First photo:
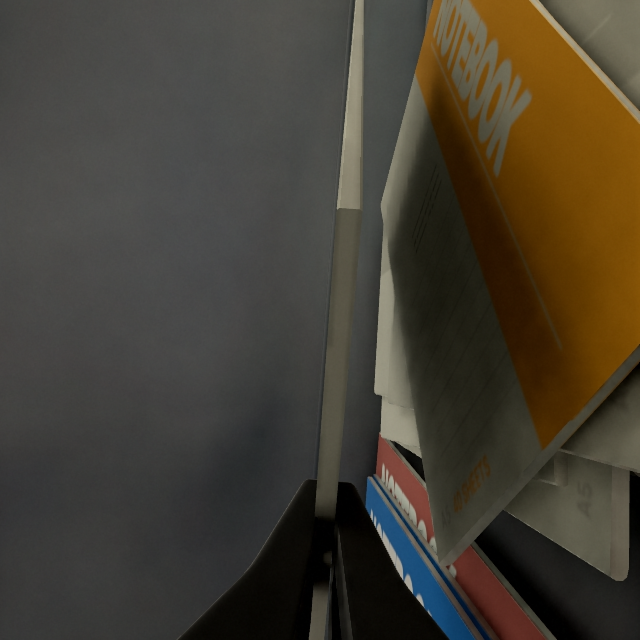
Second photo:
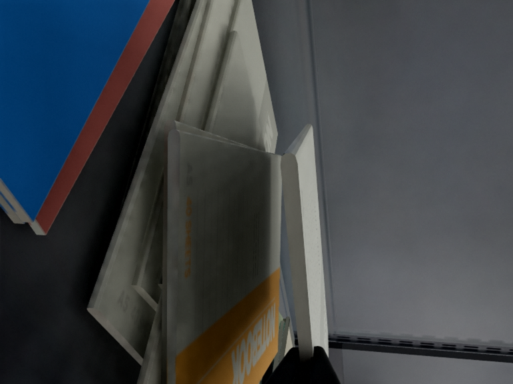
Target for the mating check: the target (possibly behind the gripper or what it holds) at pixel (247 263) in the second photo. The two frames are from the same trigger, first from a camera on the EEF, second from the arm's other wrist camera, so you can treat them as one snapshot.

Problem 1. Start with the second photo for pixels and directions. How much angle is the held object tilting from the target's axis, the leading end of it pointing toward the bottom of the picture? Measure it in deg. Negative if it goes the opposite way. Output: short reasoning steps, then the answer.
Leading end at x=311, y=282
10 mm back along its center line: x=333, y=281
If it were straight, that would be at x=333, y=283
The difference has a component of 2.6 px toward the top of the picture
At about 2.21 px/mm, that's 2.6 / 2.21 = 1.2 mm
Its tail end leans asin(1.2 / 10) = 7° that way, so its leading end points toward the bottom of the picture
Answer: 7
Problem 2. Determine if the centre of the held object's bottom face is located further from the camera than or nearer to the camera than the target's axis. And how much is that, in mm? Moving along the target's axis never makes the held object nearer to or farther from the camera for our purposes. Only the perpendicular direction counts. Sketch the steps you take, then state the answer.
The second photo: leading end at x=311, y=282, target at x=247, y=263
The first photo: leading end at x=346, y=261, target at x=438, y=231
Let g be the gap along the axis, d the offset away from the second photo's camera, and s the offset downward in the second photo
s ≈ 7.6 mm
In the second photo it looks 30.0 mm out along the axis: 0.97 g + 0.23 d = 30.0
In the first photo it looks 12.2 mm across the axis (down is positive): -0.73 d - 0.69 s = 12.2
Solving: g = 36.6 mm, d = -23.9 mm
Answer: nearer, 23.9 mm
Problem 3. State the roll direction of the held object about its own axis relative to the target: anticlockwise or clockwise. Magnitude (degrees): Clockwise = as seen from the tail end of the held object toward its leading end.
anticlockwise, 8°
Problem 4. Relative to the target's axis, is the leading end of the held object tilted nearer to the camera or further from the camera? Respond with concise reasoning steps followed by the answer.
If it were straight, the held object would be seen about 83° from end-on
It's seen about 87° from end-on
Its tail end leans 87 - 83 = 4° further from the camera, so its leading end points nearer to the camera
Answer: nearer
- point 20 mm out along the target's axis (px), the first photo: x=386, y=226
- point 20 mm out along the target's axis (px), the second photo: x=285, y=265
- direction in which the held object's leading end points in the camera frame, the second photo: [-0.99, 0.09, 0.14]
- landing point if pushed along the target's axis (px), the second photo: x=234, y=278
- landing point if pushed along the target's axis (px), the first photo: x=454, y=269
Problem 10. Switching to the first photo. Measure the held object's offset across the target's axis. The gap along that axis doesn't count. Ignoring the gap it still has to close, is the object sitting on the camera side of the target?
Yes
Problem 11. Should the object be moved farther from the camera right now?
Yes
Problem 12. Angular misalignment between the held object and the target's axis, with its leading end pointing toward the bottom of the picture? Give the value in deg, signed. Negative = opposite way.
-1
